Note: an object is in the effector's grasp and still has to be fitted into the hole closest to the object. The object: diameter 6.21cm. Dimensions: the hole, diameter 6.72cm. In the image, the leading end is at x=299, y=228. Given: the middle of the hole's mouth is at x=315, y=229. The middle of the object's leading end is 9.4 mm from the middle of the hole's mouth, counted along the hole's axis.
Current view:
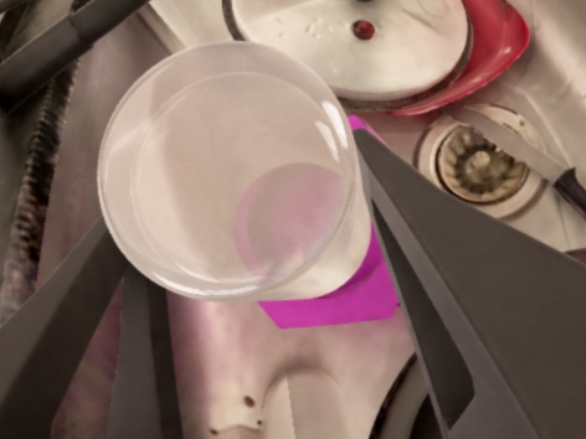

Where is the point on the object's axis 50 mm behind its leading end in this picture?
x=286, y=219
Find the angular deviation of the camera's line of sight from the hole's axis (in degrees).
17°
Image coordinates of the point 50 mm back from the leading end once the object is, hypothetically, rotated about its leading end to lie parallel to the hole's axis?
x=258, y=255
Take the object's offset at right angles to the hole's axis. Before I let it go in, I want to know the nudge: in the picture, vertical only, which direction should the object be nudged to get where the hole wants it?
Down
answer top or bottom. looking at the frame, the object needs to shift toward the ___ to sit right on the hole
bottom
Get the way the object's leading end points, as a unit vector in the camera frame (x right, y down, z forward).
[0.14, 0.31, 0.94]
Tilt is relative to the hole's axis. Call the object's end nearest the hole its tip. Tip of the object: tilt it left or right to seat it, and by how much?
Right by 10°
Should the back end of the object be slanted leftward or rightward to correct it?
It should be slanted leftward.
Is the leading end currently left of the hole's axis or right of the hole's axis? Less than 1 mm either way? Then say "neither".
Left
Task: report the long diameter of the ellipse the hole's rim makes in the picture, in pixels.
145 px
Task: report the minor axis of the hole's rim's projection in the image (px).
140 px
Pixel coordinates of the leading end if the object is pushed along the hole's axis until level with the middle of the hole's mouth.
x=305, y=224
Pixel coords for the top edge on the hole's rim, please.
x=316, y=156
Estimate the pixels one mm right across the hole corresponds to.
2.1
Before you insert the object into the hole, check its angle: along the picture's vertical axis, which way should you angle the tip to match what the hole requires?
Up
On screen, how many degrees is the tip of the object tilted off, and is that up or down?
14°, down
